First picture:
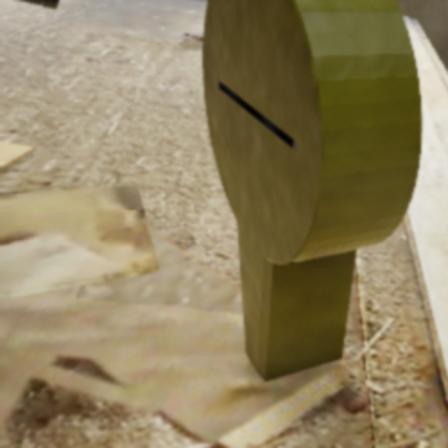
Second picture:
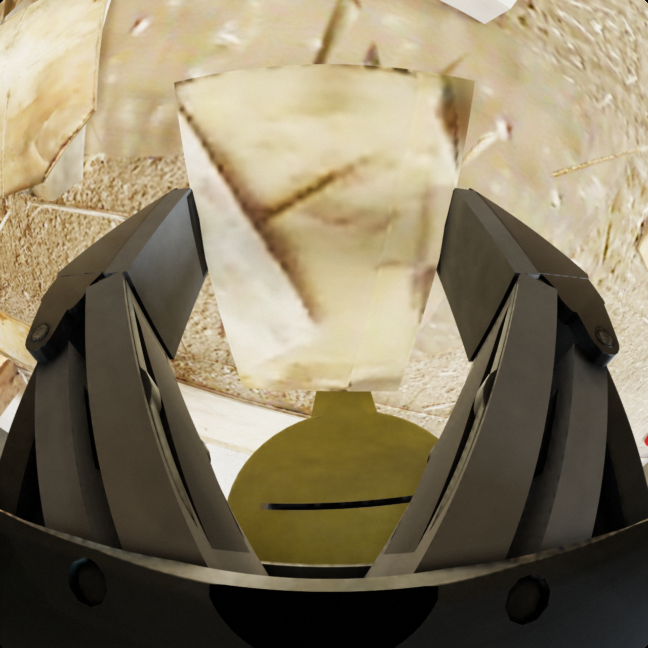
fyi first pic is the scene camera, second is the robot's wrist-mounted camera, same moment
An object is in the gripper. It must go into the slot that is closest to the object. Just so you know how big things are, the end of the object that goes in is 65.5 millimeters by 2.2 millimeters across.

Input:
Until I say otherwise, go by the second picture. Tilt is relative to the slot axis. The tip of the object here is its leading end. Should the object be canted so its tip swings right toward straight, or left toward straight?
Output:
Right
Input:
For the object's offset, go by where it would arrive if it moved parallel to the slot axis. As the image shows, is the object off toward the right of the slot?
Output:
No
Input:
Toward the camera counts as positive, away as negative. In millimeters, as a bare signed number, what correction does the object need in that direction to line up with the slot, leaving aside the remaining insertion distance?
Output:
33.2
